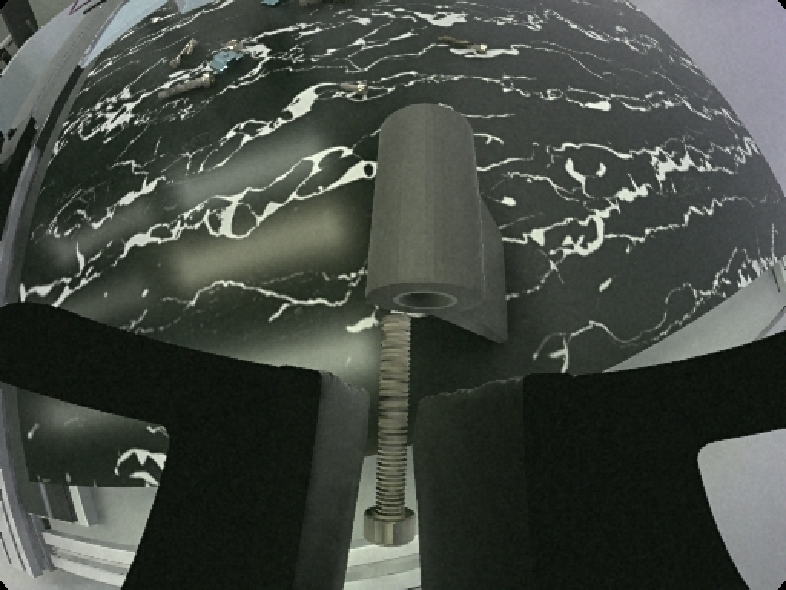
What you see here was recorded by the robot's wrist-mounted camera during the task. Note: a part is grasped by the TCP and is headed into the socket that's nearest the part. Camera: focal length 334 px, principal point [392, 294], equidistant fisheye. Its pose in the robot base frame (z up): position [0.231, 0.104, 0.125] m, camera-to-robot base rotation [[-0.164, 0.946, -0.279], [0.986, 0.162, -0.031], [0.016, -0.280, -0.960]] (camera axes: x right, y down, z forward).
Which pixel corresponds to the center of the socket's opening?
[425, 300]

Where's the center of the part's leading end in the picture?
[396, 316]

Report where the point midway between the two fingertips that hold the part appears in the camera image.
[393, 402]

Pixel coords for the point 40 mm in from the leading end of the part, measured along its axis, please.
[389, 511]

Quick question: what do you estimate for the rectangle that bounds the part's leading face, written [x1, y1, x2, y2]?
[382, 312, 410, 319]

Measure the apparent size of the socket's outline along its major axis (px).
55 px

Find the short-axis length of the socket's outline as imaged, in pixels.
15 px

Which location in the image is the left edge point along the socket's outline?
[397, 300]

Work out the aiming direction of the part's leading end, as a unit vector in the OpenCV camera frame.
[0.03, -0.95, 0.31]

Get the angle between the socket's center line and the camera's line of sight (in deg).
74.5°

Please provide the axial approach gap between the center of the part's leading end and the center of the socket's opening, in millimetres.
4.1 mm

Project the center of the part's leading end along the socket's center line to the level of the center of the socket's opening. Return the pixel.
[397, 296]

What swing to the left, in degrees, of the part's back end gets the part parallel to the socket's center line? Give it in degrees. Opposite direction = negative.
1.0

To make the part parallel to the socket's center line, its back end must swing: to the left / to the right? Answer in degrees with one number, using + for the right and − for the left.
-1.0

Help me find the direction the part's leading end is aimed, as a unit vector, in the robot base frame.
[-0.99, -0.13, -0.03]

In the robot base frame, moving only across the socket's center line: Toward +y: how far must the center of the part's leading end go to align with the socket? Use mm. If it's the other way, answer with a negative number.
6.0

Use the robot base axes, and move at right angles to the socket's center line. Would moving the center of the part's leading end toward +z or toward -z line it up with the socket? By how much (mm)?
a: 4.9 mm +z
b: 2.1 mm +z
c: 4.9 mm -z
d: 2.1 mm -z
d

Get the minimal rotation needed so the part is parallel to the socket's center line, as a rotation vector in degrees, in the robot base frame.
[0, 2, -1]

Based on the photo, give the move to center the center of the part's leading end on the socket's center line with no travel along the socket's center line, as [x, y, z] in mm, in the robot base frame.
[-0.7, 6.0, -2.1]

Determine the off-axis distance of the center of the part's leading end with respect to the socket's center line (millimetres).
6.4 mm
